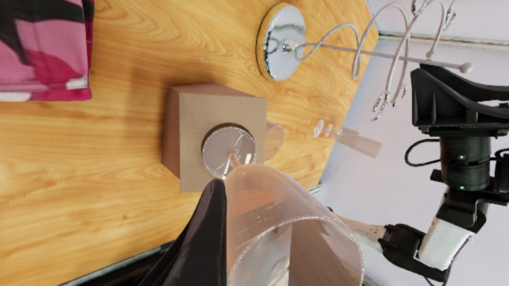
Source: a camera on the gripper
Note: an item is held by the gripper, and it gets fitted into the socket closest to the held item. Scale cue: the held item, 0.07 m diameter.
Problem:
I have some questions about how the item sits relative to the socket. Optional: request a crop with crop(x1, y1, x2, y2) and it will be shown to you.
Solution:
crop(170, 16, 440, 286)
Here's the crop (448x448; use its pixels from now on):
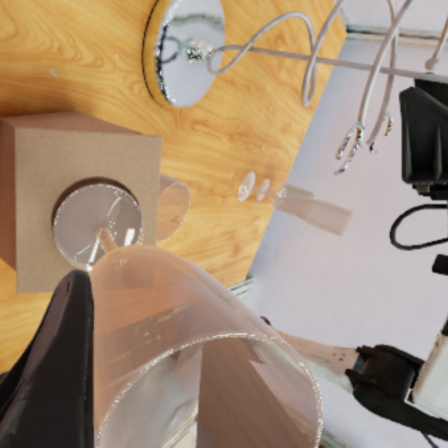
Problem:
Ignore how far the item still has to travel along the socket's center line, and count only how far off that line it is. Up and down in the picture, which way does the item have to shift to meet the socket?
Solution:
Up
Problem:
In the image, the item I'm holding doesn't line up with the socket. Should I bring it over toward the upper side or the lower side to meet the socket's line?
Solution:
upper
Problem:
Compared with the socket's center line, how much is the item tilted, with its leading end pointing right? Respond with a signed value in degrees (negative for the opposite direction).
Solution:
-0.3
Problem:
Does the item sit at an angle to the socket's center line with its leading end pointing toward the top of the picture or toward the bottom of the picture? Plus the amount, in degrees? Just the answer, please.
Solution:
0.8° down
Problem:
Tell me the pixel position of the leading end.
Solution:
(100, 228)
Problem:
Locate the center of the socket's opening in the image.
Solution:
(97, 222)
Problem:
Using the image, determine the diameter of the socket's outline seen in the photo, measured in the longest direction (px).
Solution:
92
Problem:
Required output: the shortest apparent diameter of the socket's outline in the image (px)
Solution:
88
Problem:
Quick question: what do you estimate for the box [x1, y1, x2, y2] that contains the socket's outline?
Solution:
[50, 176, 141, 265]
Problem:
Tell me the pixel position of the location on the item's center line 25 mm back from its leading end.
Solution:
(104, 236)
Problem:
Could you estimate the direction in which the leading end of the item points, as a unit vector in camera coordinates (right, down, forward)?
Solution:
[-0.22, -0.17, 0.96]
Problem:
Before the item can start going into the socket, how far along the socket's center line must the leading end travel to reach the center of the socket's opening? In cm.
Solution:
Unclear when looking along the axis: probably 0.00 to 2.70 cm. A look from the side would help.
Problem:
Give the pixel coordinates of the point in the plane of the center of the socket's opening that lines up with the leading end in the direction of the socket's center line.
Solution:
(99, 227)
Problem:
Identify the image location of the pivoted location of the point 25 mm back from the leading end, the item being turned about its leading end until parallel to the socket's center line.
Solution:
(104, 236)
